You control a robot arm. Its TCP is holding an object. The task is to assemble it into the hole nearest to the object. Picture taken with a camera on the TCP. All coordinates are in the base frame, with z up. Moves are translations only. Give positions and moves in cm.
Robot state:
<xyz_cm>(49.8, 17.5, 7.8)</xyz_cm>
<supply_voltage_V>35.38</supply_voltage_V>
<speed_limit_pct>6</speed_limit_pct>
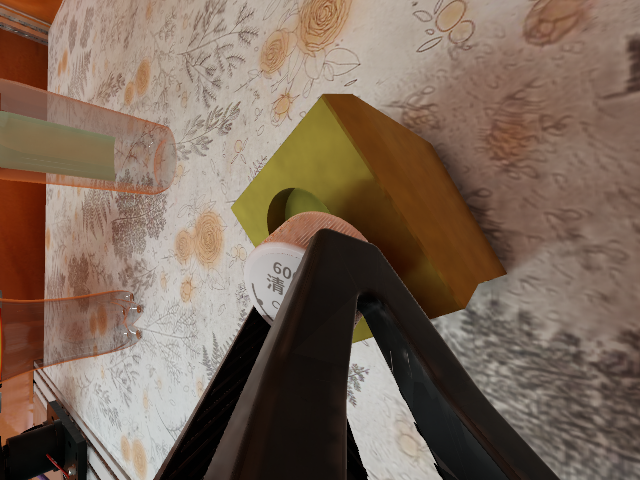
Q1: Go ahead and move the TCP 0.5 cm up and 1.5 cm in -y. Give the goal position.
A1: (49.8, 16.0, 8.3)
